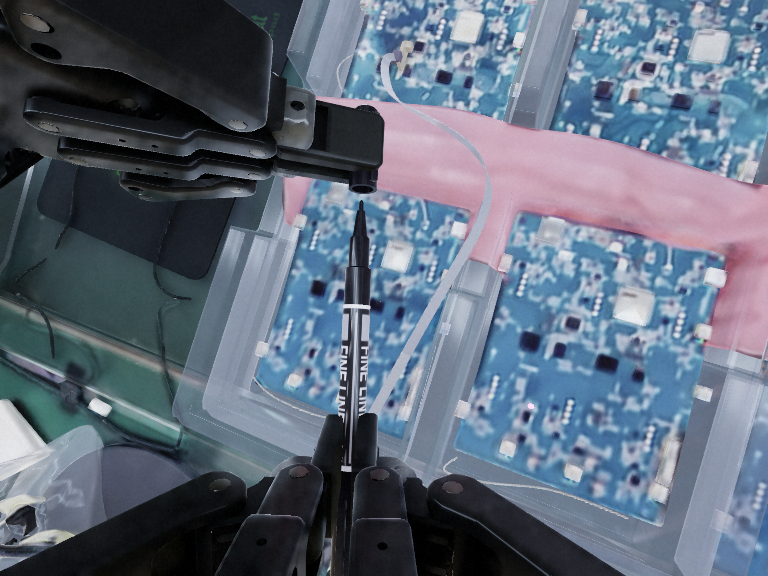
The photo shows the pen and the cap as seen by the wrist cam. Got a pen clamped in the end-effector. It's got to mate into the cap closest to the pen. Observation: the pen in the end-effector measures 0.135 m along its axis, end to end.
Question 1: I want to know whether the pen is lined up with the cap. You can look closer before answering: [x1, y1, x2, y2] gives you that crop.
[290, 150, 420, 280]
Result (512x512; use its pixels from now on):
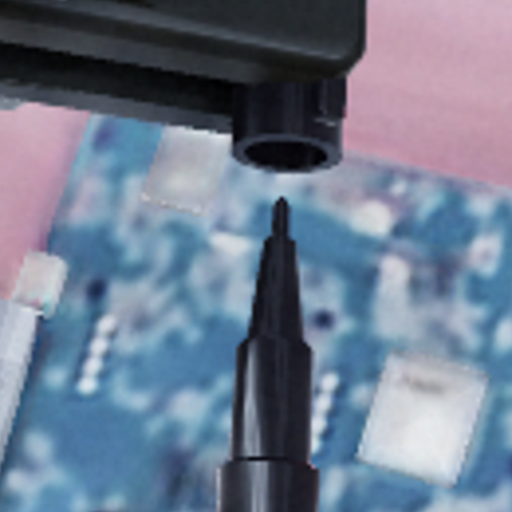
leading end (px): [282, 196]
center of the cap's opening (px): [286, 153]
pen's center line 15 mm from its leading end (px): [274, 349]
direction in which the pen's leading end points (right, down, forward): [0.04, -0.99, 0.12]
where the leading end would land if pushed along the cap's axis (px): [285, 147]
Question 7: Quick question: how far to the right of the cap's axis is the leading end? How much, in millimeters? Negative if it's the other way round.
-0.1
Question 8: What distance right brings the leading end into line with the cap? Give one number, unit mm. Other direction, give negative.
0.1
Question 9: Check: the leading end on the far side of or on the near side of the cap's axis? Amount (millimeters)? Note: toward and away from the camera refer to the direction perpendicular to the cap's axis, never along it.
near side, 1.8 mm
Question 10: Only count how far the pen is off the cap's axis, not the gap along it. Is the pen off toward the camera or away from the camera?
toward the camera
